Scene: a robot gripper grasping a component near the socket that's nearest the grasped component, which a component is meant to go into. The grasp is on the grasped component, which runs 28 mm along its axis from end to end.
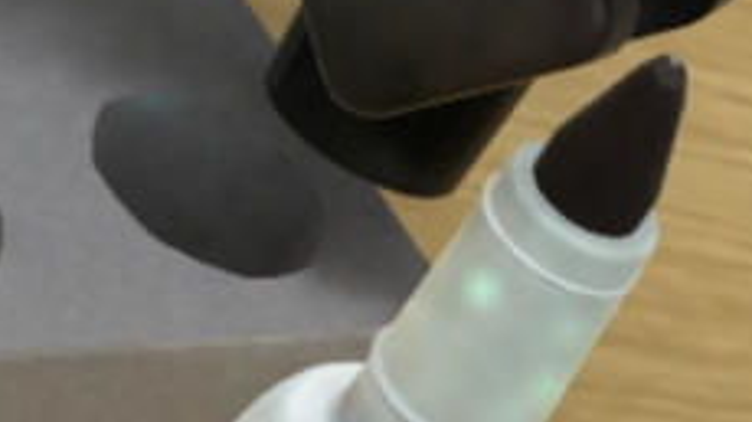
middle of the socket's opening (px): (209, 183)
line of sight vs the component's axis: 69 degrees
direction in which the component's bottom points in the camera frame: [-0.48, 0.81, 0.35]
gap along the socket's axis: 9 mm
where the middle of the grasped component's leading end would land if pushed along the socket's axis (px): (299, 225)
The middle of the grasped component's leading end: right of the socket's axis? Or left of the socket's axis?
right
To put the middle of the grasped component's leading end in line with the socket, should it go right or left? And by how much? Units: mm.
left, 7 mm
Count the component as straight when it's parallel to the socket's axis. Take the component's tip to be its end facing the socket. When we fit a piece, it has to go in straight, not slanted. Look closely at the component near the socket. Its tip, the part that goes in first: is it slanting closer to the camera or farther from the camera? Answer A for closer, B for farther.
A
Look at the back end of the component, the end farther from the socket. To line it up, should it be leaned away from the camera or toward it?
Toward it
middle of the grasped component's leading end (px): (359, 131)
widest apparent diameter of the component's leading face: 228 px
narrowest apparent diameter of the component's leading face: 83 px
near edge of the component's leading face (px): (337, 168)
